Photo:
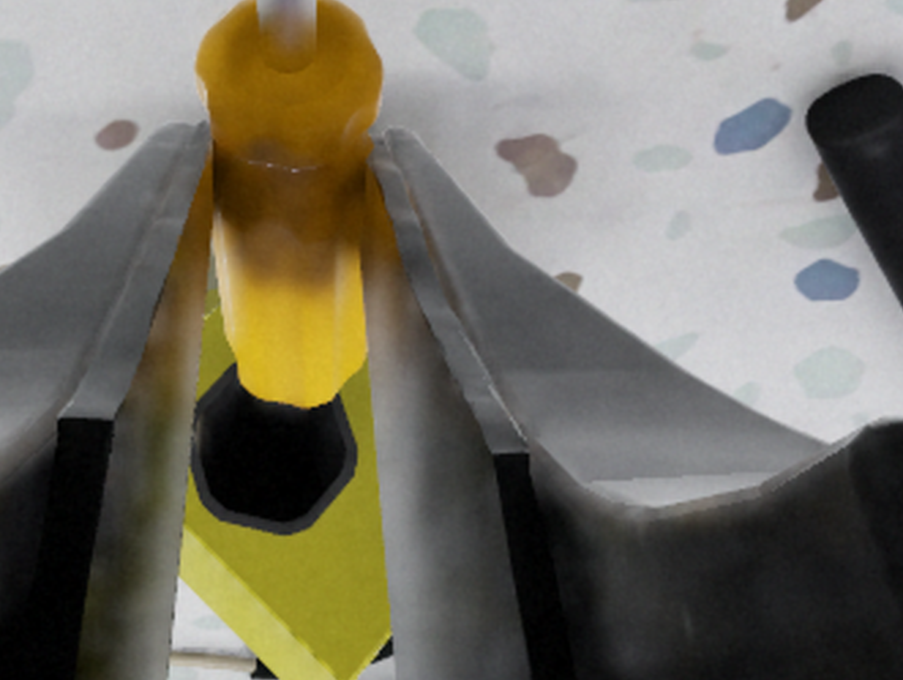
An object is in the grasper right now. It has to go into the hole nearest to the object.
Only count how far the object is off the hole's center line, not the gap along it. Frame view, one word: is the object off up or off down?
up

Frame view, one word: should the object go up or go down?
down

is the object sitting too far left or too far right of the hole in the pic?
too far right

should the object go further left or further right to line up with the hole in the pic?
further left

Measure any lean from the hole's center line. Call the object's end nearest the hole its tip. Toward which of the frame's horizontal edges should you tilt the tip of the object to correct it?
Toward the top edge

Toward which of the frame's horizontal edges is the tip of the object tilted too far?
Toward the bottom edge

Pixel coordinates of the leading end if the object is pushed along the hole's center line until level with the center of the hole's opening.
(284,418)

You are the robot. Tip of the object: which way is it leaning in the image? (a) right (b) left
a

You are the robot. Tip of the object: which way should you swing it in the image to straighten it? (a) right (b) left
b

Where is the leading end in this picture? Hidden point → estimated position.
(297,344)

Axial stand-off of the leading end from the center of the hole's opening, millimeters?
Unclear from nearly end-on: about 21 to 44 mm. A side view would settle it.

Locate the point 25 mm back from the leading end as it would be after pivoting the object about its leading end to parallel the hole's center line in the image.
(309,273)

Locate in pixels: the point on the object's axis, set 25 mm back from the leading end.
(295,259)

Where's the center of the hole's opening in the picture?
(270,443)

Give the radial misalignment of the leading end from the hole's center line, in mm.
4.1 mm
